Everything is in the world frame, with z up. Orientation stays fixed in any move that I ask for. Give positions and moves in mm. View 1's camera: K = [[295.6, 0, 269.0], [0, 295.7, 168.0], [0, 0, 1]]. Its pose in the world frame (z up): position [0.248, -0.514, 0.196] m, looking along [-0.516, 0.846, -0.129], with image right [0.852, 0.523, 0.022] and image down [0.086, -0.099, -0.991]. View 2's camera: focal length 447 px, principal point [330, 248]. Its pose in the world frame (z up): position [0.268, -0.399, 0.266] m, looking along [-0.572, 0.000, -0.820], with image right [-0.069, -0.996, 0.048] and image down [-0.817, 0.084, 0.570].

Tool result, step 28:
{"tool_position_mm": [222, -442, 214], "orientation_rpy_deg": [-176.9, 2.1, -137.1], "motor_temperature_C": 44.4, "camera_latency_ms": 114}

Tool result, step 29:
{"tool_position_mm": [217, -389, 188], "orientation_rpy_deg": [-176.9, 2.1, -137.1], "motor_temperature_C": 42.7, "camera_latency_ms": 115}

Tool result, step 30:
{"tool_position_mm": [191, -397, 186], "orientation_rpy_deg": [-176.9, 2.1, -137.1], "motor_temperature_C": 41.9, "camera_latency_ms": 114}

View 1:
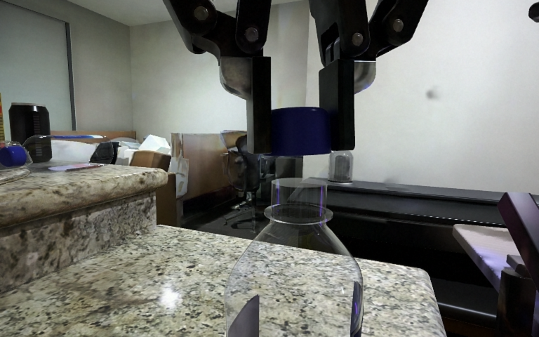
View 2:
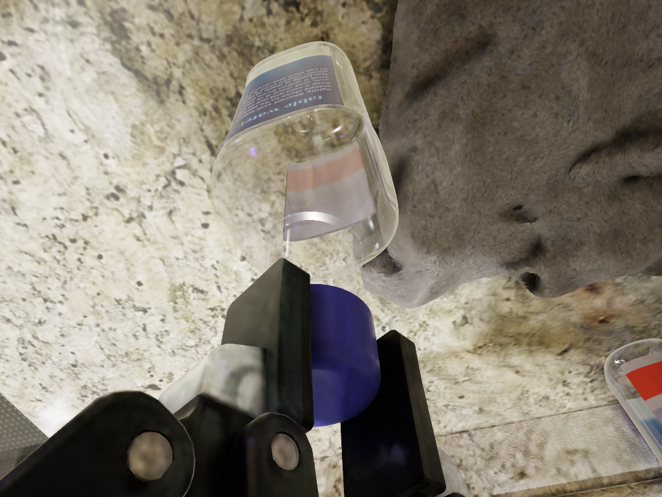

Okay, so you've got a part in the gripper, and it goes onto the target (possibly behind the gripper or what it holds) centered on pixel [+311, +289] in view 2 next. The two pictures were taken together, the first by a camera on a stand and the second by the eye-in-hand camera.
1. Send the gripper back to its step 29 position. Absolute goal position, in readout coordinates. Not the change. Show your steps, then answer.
Now at [191, -397, 186]
Move by [26, 8, 2]
x: 191 + 26 = 217
y: -397 + 8 = -389
z: 186 + 2 = 188
Answer: [217, -389, 188]
